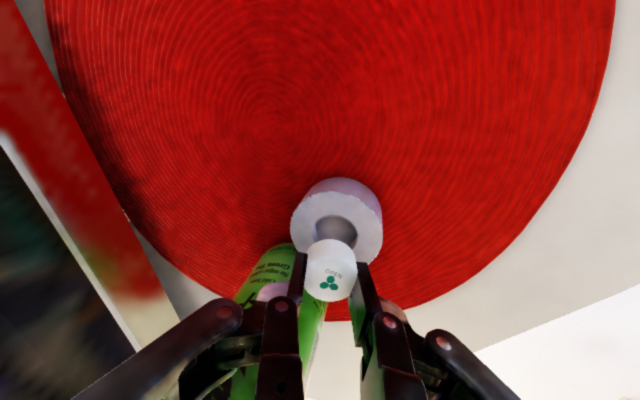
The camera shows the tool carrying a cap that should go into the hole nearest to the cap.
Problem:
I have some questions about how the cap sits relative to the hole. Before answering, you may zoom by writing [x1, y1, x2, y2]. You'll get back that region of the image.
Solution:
[270, 160, 390, 280]
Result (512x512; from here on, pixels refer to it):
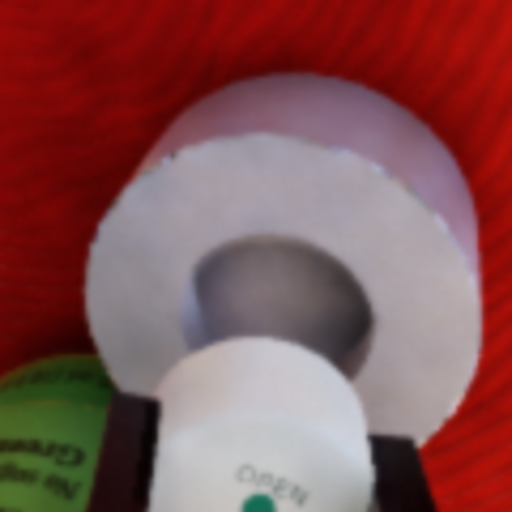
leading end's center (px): (254,428)
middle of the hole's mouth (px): (274,322)
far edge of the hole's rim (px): (251,399)
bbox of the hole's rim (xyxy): [178, 234, 373, 404]
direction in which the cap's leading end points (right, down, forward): [0.02, -0.36, 0.93]
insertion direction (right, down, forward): [0.22, -0.39, 0.89]
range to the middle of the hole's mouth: 15.8 cm
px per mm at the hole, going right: 6.4
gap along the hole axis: 22.7 mm
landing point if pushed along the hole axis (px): (279,338)
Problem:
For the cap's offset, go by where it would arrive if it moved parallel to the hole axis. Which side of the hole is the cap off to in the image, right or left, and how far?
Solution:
Right, 1.6 mm
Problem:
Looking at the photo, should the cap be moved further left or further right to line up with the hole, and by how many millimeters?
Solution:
Further left, 1.6 mm
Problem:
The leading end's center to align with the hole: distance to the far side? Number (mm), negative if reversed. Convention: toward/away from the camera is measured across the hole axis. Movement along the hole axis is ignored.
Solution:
-2.6
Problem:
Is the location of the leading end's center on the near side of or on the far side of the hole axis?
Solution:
far side
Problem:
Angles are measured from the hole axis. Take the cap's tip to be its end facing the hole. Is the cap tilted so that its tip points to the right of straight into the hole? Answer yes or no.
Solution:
no
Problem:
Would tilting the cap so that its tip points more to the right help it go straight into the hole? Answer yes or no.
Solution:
yes
